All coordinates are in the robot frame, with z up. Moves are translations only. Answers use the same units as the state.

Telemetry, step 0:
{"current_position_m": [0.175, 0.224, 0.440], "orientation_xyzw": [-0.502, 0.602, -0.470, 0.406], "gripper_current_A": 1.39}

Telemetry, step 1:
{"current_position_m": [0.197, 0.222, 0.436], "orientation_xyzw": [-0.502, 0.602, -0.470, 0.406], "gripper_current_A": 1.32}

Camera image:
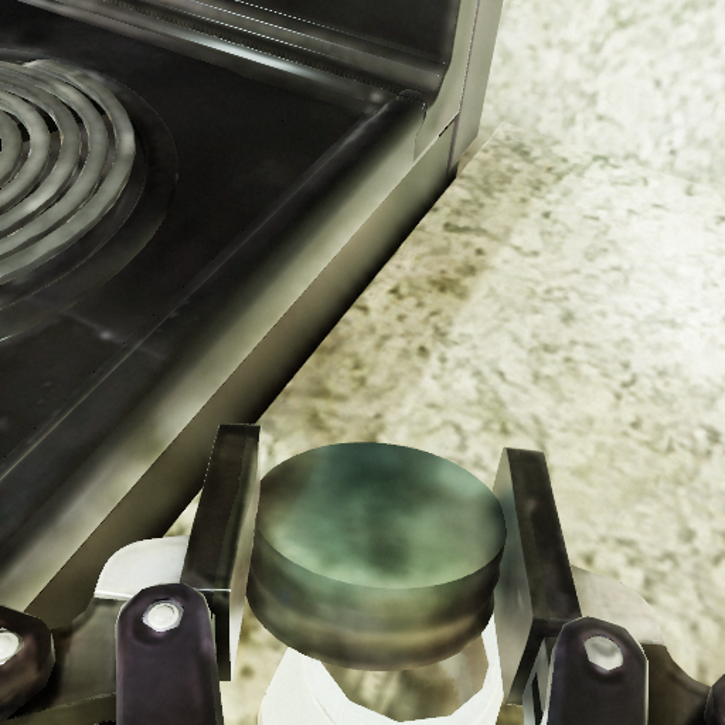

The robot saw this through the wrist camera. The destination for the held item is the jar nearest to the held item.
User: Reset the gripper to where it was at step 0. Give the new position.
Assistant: [0.175, 0.224, 0.440]
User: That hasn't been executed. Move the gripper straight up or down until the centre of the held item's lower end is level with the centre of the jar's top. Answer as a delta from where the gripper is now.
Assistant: [0.000, 0.000, -0.017]
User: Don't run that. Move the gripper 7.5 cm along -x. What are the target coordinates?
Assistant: [0.122, 0.222, 0.436]
